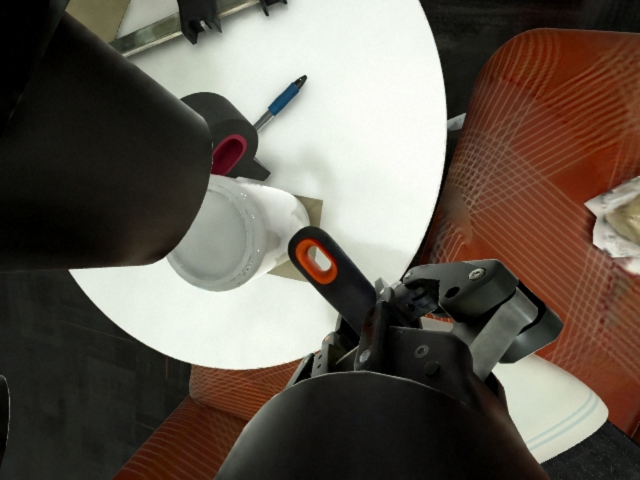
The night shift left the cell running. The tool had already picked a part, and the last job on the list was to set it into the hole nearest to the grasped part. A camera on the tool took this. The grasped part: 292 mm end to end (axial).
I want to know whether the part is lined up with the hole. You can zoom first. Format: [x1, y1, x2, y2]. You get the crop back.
[160, 90, 400, 330]
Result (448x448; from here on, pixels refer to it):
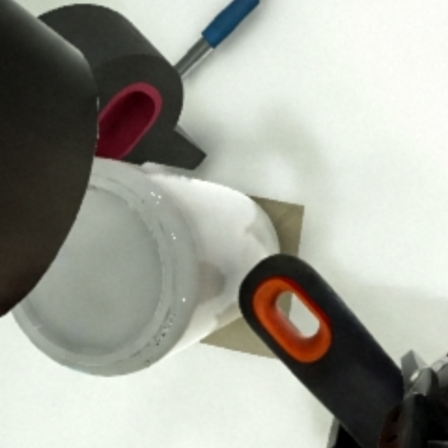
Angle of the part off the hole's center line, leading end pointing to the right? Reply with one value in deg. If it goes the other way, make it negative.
-1
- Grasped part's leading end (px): (253, 268)
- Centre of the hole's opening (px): (120, 129)
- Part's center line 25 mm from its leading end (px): (293, 308)
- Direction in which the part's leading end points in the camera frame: [-0.70, -0.71, 0.04]
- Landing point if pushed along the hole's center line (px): (120, 126)
